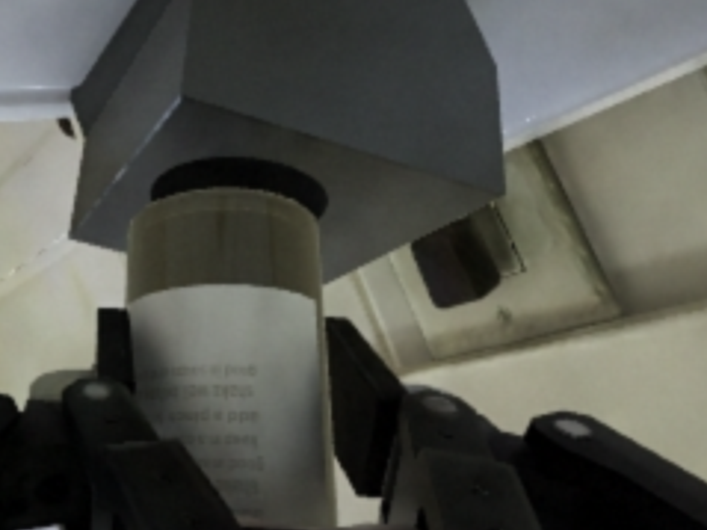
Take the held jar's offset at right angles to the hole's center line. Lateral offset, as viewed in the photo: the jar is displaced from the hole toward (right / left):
Left
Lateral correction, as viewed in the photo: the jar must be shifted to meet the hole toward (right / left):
Right
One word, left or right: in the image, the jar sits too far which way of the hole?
left
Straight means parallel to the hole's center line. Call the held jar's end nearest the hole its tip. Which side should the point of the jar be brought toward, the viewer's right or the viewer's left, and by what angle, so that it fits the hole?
The viewer's right, 5°
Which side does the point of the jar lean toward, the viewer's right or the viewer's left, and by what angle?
The viewer's left, 5°
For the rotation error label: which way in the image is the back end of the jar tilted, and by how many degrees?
Right, 5°
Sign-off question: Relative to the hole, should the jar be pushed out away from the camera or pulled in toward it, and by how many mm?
Out away from the camera, 18.8 mm
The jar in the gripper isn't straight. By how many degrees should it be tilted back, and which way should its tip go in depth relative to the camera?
2°, tip away from the camera
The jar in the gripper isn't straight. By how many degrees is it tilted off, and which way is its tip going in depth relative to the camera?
2°, tip toward the camera
